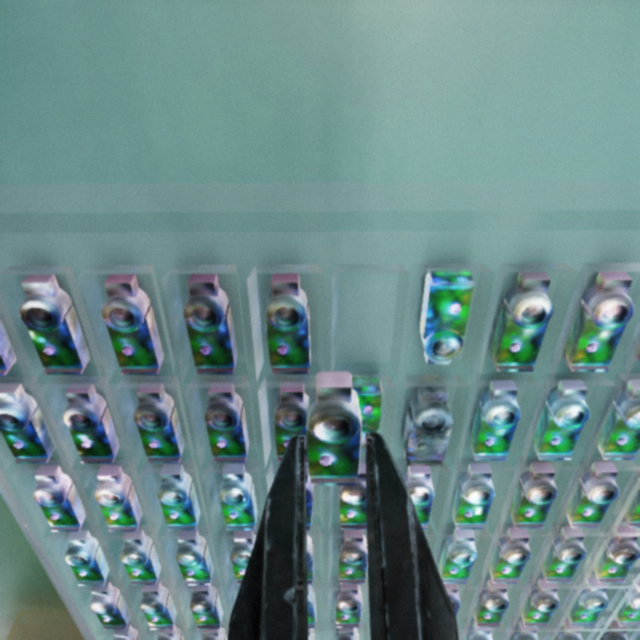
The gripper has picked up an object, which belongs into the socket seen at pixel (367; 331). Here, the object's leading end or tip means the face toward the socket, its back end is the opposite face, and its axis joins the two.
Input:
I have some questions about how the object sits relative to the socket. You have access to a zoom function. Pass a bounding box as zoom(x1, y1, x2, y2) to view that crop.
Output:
zoom(170, 210, 450, 490)
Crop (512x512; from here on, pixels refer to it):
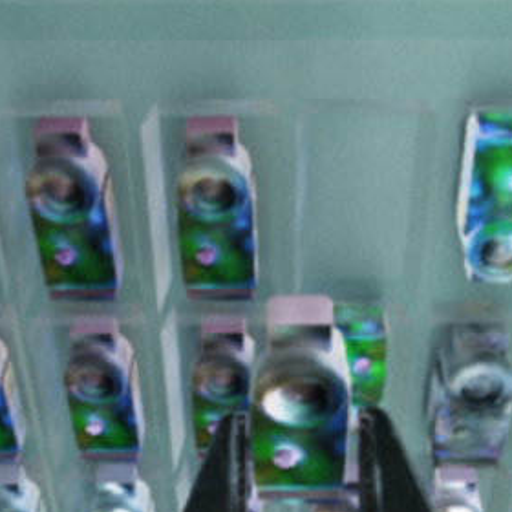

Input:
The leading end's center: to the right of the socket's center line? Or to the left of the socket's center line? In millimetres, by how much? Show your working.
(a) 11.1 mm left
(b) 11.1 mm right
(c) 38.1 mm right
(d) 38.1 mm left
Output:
Leading end at (298, 380), socket at (361, 222)
Gap along the axis ≈ 35.2 mm
Pushed straight in, it lands at (293, 223)
Its miss has a component of 67.6 px to the left
Scale that way ≈ 6.1 px/mm
Offset = 67.6 / 6.1 = 11.1 mm
Final answer: a

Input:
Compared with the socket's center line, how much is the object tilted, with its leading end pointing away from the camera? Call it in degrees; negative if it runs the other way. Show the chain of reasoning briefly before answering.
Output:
Leading end at (298, 380)
10 mm back along its center line: (300, 440)
If it were straight, that would be at (300, 438)
The difference has a component of 2.1 px further from the camera
At about 5.25 px/mm, that's 2.1 / 5.25 = 0.4 mm
Its back end leans asin(0.4 / 10) = 2° that way, so its leading end points nearer to the camera
Final answer: -2

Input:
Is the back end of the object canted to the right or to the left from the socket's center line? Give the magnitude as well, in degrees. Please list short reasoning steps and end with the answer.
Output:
Leading end at (298, 380)
10 mm back along its center line: (300, 440)
If it were straight, that would be at (300, 438)
The difference has a component of 0.2 px to the left
At about 7.87 px/mm, that's 0.2 / 7.87 = 0.0 mm
Its back end leans asin(0.0 / 10) = 0° that way
Final answer: 0°

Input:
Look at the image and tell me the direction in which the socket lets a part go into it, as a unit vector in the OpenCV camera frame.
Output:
[-0.01, -0.59, 0.81]

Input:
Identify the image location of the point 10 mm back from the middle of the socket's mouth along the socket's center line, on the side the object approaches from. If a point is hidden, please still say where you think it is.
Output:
(366, 261)

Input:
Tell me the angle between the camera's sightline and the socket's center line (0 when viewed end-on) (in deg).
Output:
38

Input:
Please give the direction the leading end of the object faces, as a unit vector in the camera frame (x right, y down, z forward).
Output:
[-0.01, -0.62, 0.79]
